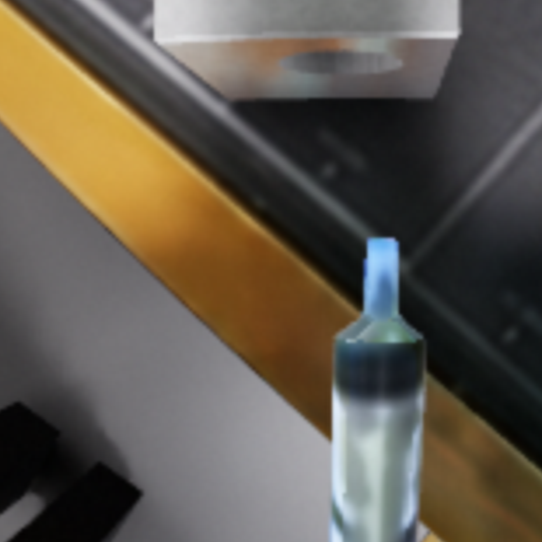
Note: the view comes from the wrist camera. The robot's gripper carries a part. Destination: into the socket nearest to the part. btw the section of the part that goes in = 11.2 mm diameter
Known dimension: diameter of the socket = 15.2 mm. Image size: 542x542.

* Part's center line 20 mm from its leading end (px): (378, 400)
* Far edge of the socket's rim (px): (342, 75)
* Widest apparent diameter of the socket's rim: 126 px
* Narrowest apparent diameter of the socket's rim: 25 px
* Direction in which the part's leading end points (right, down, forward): [0.02, -0.99, -0.10]
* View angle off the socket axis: 78 deg
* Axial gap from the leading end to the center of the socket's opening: 21 mm
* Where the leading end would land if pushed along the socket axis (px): (382, 63)
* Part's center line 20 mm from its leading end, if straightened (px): (380, 400)
